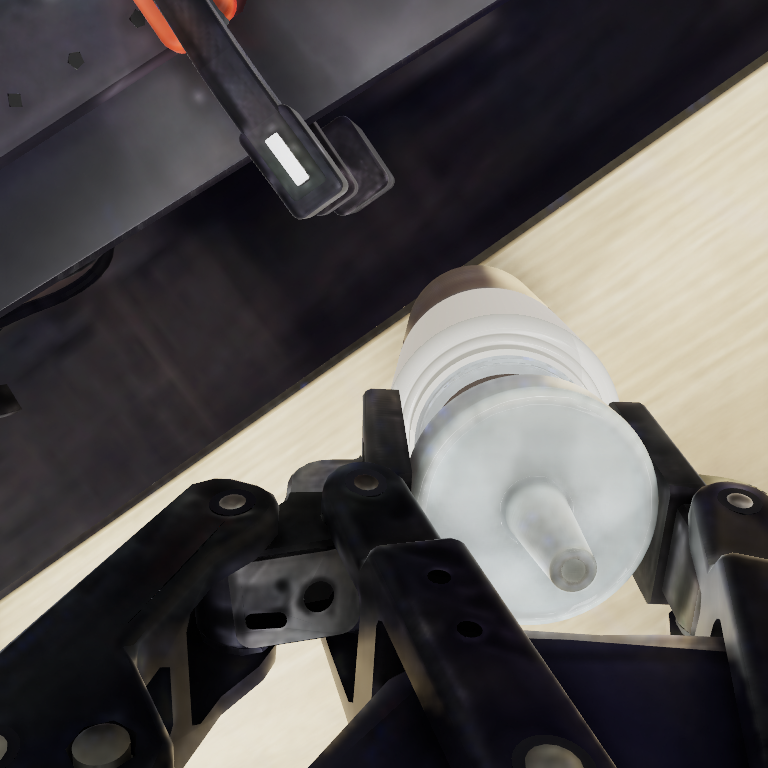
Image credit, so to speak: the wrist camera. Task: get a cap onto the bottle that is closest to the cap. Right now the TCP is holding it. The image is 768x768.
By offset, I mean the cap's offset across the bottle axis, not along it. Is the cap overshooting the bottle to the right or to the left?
right
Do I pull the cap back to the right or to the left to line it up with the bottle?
left
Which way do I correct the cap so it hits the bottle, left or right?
left
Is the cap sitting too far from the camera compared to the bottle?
Yes
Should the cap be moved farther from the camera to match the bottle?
No
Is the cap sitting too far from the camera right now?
Yes
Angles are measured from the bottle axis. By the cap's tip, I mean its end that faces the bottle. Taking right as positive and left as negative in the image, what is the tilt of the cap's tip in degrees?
-6.2°
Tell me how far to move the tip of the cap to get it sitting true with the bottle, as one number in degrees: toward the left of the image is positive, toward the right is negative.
-6.2°
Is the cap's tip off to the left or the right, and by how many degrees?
The left, 6.2°
